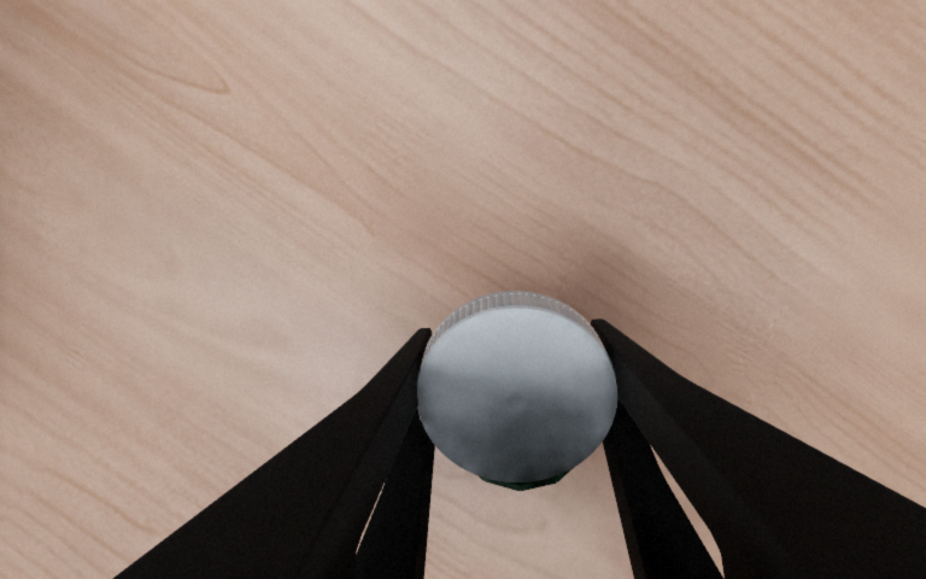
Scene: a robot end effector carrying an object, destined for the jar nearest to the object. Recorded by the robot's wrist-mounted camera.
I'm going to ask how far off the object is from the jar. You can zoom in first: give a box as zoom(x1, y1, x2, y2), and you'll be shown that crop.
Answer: zoom(300, 100, 770, 570)
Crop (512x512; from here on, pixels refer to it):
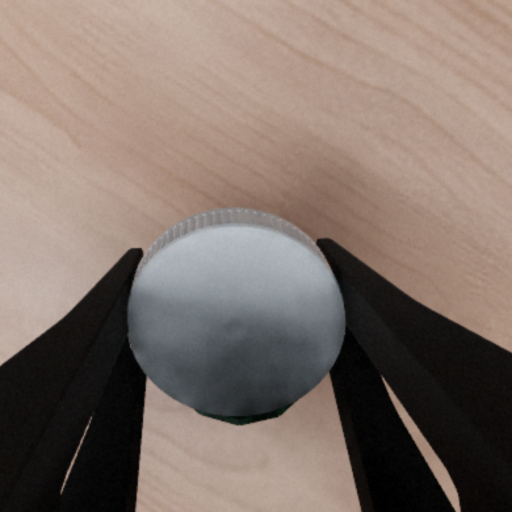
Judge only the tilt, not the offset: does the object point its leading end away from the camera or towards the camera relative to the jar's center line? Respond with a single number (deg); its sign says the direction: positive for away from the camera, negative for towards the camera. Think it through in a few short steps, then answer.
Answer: If it were straight, the object would be seen about 17° from end-on
It's seen about 30° from end-on
Its tail end leans 30 - 17 = 13° away from the camera, so its leading end points towards the camera
Answer: -13
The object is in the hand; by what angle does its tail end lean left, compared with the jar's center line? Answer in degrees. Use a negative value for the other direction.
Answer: +3
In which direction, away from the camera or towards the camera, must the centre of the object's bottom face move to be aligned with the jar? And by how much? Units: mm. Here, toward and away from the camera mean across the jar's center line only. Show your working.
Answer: Leading end at [232, 303], jar at [239, 349]
Gap along the axis ≈ 7.4 mm
Pushed straight on, it lands at [229, 293]
Its miss has a component of 57.0 px towards the camera
Scale that way ≈ 4.45 px/mm
Offset = 57.0 / 4.45 = 12.8 mm
Answer: away, 12.8 mm
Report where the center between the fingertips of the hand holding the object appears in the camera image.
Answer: [228, 263]
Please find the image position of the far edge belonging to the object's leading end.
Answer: [250, 386]
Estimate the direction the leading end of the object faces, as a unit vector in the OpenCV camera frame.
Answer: [0.06, -0.31, 0.95]
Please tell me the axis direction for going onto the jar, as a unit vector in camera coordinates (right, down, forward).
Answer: [0.05, -0.09, 0.99]
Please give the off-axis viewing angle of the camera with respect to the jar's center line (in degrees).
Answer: 22°
